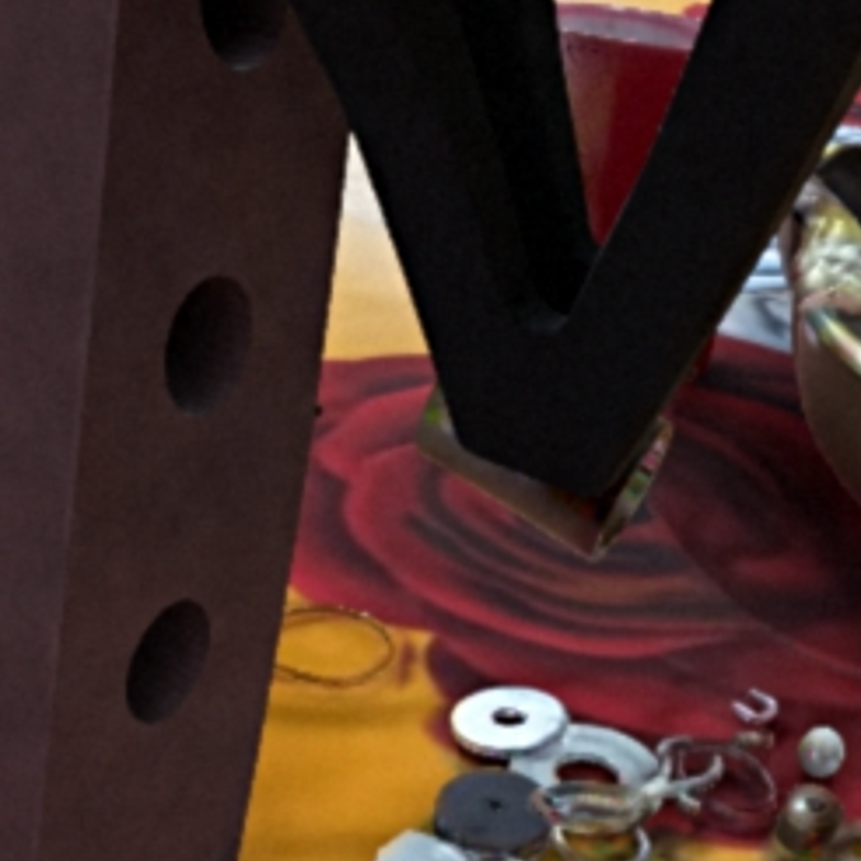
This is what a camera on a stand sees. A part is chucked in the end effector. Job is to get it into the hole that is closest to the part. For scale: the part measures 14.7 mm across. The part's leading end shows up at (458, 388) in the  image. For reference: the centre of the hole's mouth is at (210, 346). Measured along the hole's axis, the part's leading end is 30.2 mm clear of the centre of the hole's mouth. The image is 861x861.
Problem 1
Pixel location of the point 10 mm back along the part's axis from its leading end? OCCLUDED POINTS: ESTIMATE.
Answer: (544, 439)
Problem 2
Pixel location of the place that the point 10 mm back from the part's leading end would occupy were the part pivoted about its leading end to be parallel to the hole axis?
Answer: (550, 414)
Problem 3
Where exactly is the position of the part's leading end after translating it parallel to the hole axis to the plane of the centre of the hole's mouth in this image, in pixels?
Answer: (212, 322)
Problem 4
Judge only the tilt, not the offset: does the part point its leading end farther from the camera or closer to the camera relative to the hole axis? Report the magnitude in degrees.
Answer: 7.0 degrees closer
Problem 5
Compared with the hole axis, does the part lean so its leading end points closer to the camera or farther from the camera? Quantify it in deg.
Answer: 7.0 degrees closer
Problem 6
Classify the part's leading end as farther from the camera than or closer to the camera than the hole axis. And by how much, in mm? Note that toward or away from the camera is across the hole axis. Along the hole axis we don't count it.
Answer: 0.7 mm closer
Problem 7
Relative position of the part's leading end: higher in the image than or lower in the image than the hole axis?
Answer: higher
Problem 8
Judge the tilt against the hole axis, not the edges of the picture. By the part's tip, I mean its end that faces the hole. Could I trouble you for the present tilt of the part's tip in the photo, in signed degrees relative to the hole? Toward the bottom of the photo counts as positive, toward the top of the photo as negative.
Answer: -13.9°
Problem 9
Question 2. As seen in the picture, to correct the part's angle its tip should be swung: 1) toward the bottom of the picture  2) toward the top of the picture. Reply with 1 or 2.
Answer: 1
